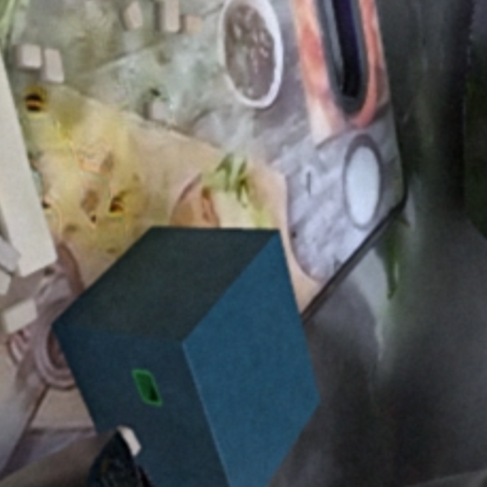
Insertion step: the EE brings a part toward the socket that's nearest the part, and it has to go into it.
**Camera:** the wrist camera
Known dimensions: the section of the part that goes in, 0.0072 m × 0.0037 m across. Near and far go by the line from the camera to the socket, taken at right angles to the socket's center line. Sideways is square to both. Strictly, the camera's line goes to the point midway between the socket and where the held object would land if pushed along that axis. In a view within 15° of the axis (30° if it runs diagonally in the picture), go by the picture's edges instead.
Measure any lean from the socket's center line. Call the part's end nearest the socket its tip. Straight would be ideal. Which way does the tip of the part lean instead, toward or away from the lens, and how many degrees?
Toward the lens, 8.3°
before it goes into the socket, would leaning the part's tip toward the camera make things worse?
yes
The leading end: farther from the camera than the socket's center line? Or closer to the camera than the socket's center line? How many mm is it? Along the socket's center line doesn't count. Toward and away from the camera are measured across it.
2.0 mm farther
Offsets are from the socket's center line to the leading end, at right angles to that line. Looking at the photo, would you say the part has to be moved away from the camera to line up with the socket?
No
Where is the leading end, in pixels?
(130, 435)
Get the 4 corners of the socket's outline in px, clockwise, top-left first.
(133, 372), (149, 374), (160, 402), (144, 399)
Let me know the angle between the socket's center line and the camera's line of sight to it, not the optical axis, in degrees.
55.5
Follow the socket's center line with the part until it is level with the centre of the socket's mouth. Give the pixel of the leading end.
(157, 402)
